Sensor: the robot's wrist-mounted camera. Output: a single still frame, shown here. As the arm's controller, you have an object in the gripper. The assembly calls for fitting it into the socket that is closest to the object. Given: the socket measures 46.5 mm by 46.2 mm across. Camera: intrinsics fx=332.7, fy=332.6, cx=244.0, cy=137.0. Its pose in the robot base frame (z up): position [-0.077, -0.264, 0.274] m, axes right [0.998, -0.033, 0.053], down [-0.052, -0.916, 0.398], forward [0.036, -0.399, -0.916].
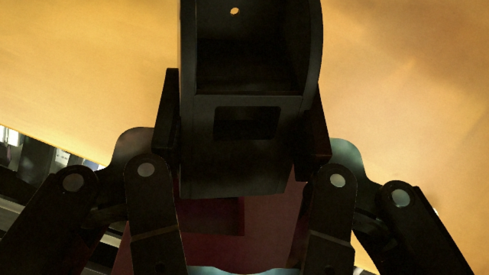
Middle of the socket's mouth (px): (202, 196)
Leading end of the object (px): (226, 160)
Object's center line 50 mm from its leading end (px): (239, 65)
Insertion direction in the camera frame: [-0.14, 0.76, 0.64]
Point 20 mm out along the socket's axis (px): (204, 170)
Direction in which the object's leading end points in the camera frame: [-0.13, 0.76, 0.64]
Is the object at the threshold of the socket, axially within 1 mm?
No
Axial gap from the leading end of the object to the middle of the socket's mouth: 34 mm
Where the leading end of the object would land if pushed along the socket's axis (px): (220, 204)
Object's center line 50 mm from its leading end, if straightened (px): (240, 65)
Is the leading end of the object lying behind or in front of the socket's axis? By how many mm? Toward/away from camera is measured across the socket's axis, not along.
In front, 5 mm
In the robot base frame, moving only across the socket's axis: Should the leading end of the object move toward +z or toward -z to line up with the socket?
-z
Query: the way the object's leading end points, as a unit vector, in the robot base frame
[-0.14, -0.95, -0.29]
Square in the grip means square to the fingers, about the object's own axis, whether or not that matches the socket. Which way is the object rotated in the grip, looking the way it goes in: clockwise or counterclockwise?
counterclockwise
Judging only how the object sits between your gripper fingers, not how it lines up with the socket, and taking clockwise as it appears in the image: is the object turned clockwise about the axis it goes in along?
No
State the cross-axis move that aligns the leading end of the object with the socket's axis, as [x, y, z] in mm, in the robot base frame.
[-9.6, 3.0, -4.7]
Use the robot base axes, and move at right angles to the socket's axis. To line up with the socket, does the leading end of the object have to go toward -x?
Yes
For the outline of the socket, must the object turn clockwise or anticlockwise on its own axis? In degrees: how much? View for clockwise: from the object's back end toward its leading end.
Clockwise, 9.5°
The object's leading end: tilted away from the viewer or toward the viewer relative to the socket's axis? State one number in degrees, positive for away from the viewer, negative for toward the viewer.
0.1
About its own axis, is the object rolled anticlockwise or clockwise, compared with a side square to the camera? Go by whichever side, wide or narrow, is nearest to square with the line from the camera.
Anticlockwise
